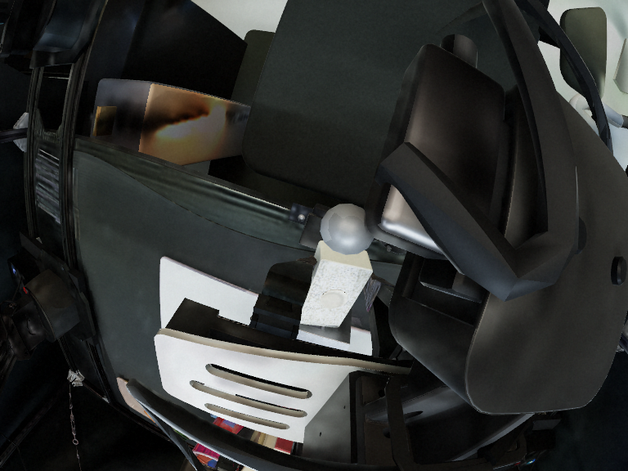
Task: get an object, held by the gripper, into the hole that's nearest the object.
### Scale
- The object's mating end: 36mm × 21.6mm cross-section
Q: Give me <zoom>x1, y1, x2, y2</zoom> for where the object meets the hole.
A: <zoom>230, 200, 410, 380</zoom>
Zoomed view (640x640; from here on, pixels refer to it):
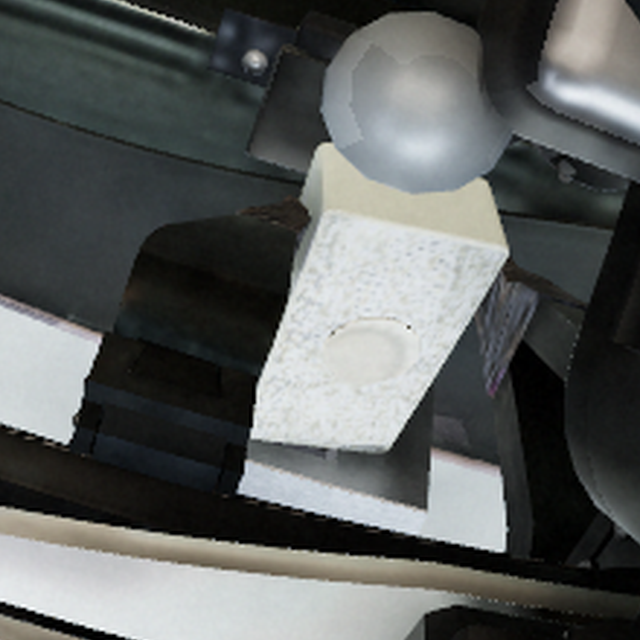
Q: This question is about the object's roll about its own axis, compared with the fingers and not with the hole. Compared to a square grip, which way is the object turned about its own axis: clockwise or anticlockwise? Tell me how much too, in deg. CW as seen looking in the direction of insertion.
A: anticlockwise, 9 degrees
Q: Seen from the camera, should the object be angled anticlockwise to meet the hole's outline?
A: No
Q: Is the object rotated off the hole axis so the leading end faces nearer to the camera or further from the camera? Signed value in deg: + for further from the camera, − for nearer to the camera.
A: 12
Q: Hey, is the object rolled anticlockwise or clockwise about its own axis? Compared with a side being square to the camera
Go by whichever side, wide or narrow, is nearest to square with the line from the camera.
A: anticlockwise
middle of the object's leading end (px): (311, 411)
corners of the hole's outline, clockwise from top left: (196, 352), (346, 398), (335, 461), (170, 410)
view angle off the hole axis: 52 degrees
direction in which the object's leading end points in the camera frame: [-0.26, 0.80, 0.55]
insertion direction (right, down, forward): [-0.26, 0.90, 0.36]
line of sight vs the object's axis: 41 degrees
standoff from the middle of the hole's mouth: 4 mm
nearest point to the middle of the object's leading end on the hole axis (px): (266, 392)
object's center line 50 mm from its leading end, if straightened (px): (373, 234)
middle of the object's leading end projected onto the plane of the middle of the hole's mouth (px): (307, 423)
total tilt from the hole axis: 12 degrees
